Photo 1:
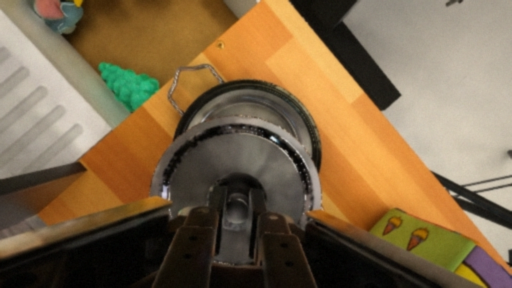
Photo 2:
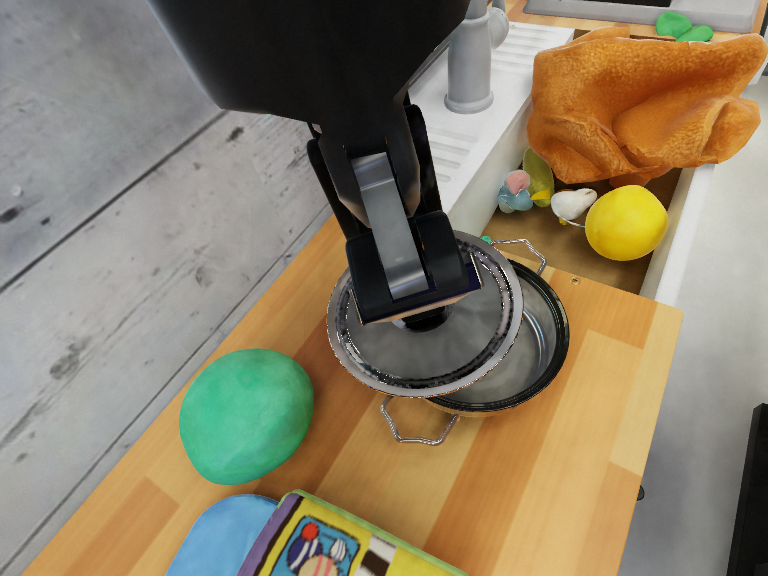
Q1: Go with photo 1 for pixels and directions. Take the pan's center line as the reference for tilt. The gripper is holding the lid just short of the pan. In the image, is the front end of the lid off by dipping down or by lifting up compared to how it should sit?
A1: up
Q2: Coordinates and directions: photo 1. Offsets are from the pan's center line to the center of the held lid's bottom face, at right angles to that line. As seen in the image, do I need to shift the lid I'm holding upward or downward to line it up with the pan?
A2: upward
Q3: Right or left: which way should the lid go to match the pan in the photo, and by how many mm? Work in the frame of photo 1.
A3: Right, 8 mm
